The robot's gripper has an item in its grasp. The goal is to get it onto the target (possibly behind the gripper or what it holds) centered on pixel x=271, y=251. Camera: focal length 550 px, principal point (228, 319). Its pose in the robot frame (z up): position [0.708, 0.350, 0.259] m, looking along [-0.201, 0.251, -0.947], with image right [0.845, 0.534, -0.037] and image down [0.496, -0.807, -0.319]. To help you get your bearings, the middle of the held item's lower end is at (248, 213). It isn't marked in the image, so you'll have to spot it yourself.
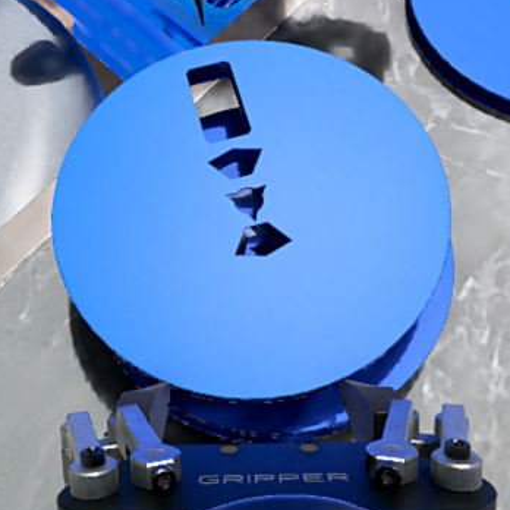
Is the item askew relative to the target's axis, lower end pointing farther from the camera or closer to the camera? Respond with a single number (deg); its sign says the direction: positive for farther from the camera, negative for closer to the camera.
1

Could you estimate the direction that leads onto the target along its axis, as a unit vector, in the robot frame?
[0.00, 0.00, -1.00]

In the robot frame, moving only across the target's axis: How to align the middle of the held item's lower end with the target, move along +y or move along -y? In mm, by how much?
-y, 3.2 mm

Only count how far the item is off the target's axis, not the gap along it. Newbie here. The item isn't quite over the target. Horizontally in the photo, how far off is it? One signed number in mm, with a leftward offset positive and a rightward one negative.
+11.3 mm

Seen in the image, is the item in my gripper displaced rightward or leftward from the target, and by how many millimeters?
Leftward, 11.3 mm

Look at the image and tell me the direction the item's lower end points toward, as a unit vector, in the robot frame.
[-0.02, 0.02, -1.00]

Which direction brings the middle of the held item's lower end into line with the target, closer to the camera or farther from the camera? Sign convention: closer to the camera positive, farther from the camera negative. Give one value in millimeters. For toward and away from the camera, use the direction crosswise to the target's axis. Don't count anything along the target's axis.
10.1

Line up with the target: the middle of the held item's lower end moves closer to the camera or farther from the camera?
Closer

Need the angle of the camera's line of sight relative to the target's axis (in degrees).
26 deg

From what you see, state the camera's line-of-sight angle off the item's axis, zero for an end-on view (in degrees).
28 deg

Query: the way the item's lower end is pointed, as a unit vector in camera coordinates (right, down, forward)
[0.04, 0.29, 0.95]

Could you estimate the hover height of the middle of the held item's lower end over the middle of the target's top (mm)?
19.8 mm

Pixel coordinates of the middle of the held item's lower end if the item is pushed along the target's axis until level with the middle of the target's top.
(249, 232)

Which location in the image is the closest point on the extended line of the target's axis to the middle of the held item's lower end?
(272, 233)
